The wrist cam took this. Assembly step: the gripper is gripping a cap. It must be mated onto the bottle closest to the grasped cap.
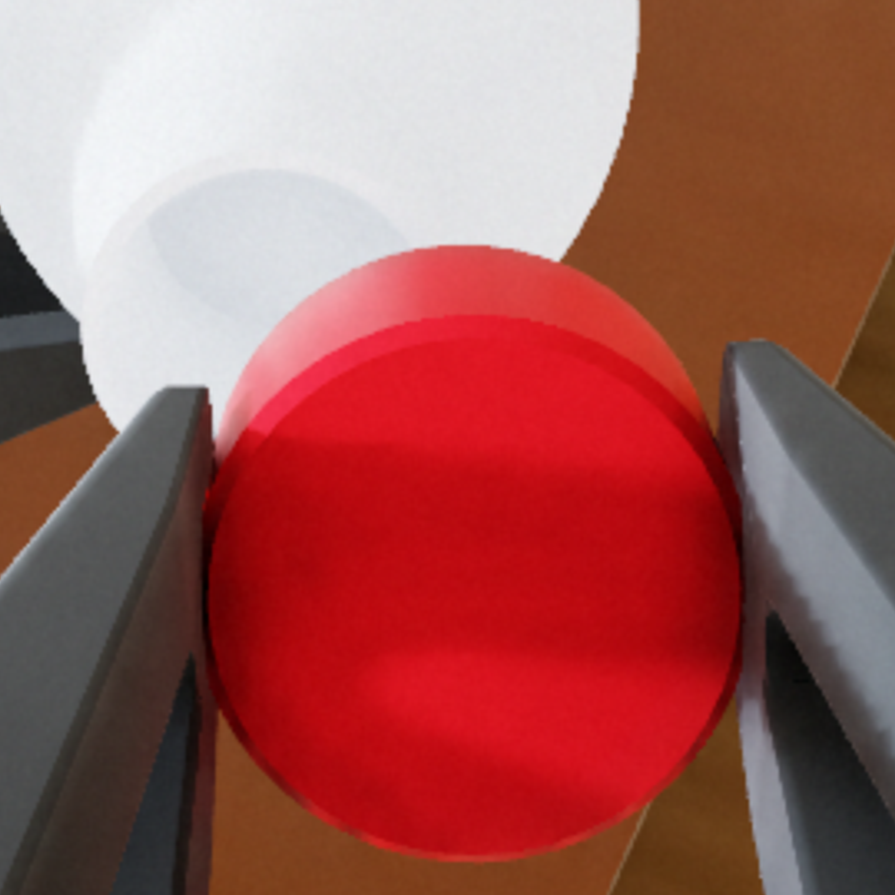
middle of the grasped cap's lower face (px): (462, 491)
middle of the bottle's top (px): (267, 329)
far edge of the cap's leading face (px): (462, 735)
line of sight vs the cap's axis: 21°
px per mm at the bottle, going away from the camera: 14.4
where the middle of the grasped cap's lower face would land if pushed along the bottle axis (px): (454, 421)
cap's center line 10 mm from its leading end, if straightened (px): (472, 572)
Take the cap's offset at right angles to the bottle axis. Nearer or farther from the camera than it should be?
farther
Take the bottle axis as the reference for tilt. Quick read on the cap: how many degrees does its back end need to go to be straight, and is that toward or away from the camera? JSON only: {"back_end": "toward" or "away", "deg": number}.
{"back_end": "away", "deg": 5}
